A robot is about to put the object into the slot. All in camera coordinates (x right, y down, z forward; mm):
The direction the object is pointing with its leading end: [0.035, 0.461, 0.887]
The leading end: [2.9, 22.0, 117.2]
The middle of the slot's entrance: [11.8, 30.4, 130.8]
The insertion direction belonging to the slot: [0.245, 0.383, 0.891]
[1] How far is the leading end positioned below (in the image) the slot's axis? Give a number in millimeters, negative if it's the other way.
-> -2
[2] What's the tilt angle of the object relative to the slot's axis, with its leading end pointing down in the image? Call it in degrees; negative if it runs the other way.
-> 4
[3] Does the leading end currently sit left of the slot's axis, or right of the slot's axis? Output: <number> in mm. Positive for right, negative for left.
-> -5
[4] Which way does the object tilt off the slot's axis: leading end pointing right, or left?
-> Left
